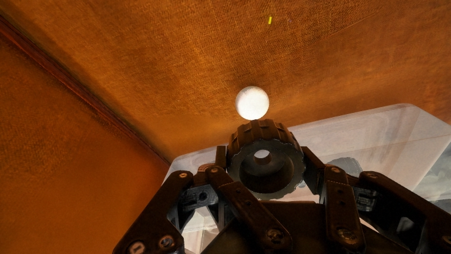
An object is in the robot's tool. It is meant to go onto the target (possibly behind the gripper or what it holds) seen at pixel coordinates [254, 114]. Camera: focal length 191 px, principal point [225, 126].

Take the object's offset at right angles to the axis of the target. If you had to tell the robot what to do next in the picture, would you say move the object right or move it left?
I'd say move it right.
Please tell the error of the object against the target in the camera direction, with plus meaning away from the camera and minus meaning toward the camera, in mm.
+3 mm
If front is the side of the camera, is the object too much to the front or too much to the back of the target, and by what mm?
Too much to the back, 3 mm.
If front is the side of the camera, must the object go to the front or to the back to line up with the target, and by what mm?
To the front, 3 mm.
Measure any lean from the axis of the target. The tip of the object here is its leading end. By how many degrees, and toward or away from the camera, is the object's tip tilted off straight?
23 degrees, away from the camera.
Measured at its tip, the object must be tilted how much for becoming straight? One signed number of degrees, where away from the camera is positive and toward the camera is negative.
-23°
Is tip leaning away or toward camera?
away
